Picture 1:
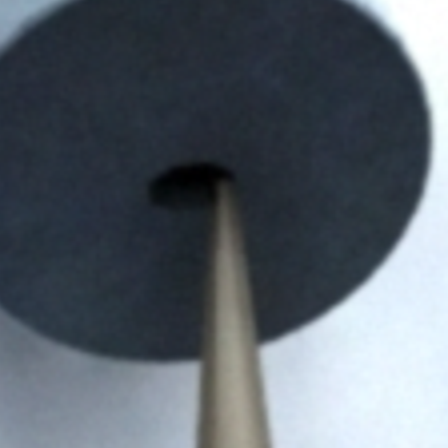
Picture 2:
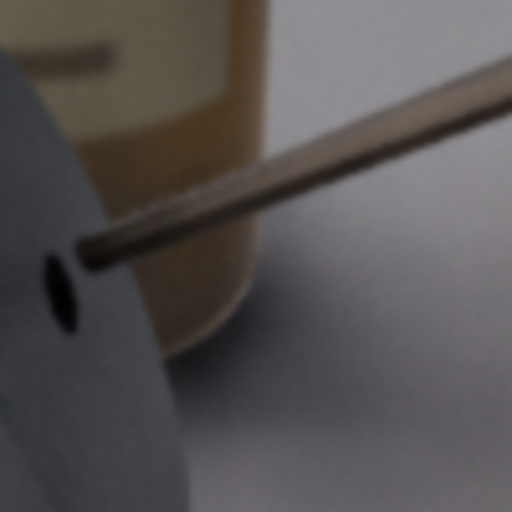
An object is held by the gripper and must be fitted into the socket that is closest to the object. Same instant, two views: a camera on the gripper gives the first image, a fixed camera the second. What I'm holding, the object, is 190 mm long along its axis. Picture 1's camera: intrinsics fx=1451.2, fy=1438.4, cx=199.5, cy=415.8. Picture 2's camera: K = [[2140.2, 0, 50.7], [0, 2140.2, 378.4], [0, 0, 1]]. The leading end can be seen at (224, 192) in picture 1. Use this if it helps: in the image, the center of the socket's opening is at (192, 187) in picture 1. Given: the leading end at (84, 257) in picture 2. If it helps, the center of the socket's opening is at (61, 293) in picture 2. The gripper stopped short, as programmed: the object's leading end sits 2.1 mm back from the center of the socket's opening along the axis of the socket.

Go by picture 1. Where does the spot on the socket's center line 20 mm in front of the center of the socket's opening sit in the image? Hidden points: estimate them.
(230, 339)
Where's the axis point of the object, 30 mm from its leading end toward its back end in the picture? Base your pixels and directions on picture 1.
(233, 425)
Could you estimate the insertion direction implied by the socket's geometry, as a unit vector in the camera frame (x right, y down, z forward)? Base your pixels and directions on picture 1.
[-0.16, -0.72, 0.68]
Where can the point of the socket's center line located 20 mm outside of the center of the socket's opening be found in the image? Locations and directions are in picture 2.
(320, 186)
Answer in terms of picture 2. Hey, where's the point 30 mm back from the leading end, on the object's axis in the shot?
(471, 100)
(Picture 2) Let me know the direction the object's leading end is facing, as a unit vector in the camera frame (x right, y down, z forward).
[-0.84, 0.32, 0.44]
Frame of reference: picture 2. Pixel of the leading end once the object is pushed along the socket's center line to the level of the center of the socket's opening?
(58, 268)
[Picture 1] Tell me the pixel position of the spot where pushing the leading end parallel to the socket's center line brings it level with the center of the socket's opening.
(220, 178)
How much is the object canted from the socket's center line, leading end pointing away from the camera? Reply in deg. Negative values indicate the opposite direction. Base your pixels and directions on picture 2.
9
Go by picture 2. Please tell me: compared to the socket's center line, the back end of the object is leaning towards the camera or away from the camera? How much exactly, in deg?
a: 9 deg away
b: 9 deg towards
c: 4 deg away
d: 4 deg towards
b
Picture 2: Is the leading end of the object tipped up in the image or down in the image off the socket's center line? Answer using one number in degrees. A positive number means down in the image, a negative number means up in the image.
0
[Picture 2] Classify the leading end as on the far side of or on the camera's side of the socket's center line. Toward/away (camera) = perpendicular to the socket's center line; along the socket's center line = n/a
far side
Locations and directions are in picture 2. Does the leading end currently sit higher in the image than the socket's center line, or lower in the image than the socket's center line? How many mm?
higher, 2 mm
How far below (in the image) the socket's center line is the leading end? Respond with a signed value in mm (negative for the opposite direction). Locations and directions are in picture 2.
-2
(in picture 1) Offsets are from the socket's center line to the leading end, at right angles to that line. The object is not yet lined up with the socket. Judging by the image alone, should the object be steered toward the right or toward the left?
Toward the left
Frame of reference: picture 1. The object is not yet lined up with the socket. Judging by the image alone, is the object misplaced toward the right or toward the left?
Toward the right
